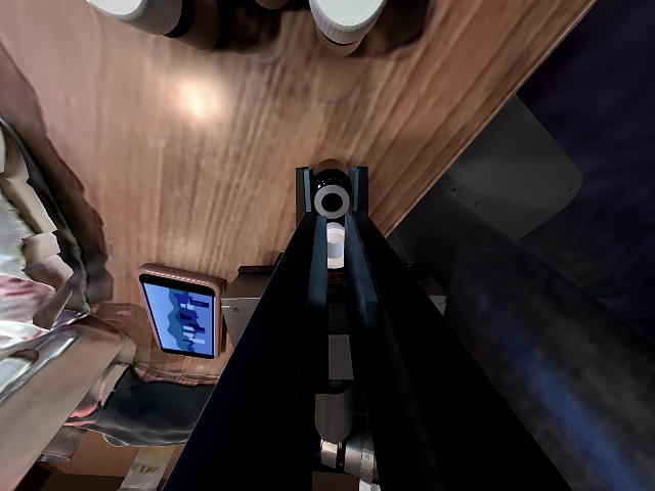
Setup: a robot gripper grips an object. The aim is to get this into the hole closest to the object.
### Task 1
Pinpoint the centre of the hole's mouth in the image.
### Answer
(332, 203)
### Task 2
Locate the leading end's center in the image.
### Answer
(332, 233)
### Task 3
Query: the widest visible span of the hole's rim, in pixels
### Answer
21
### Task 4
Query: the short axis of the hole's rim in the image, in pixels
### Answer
19
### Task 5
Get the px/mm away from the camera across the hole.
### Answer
1.8
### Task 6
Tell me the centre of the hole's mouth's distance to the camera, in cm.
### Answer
10.7 cm
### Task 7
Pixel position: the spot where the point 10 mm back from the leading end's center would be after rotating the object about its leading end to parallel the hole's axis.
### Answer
(333, 248)
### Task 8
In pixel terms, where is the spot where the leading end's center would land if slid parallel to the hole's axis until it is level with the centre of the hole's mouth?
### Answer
(331, 203)
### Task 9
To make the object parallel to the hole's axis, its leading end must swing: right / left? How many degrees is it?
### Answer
0.6 degrees right
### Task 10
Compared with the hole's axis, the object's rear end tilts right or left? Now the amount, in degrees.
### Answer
0.6 degrees right
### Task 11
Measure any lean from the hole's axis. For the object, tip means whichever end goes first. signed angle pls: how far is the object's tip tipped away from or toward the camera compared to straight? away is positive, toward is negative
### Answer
+4.3°
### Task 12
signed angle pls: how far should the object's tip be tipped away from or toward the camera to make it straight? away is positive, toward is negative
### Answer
-4.3°
